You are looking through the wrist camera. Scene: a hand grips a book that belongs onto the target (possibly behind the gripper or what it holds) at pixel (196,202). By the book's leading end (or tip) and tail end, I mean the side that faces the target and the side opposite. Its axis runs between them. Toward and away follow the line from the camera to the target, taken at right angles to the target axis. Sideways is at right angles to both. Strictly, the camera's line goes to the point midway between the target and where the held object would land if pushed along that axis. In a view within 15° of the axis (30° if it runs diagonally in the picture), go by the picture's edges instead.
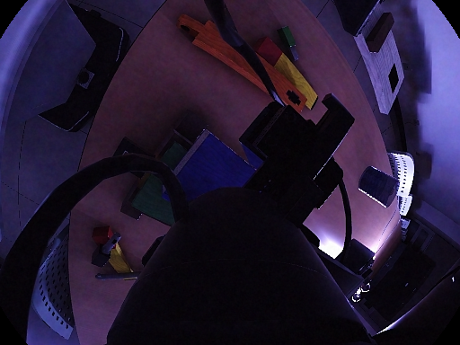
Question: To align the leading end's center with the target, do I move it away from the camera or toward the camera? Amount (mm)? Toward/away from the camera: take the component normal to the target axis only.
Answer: Away, 8.3 mm
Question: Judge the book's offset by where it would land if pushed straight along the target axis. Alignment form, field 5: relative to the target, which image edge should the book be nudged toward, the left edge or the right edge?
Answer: Left edge
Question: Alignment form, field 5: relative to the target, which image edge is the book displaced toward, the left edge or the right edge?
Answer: Right edge
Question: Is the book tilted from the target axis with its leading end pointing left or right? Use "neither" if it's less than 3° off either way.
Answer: neither
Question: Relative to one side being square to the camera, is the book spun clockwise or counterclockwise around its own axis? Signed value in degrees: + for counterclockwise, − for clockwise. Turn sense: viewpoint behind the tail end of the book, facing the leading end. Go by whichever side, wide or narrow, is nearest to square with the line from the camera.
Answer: 21
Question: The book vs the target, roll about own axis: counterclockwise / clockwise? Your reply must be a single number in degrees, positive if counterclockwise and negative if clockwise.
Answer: 0
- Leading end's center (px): [225, 187]
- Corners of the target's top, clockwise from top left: [174, 141], [254, 197], [213, 243], [130, 206]
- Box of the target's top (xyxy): [130, 141, 254, 243]
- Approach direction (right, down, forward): [-0.36, -0.40, 0.84]
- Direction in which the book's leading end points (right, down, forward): [-0.32, -0.41, 0.86]
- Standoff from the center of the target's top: 12.3 mm
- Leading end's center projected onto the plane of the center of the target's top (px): [221, 181]
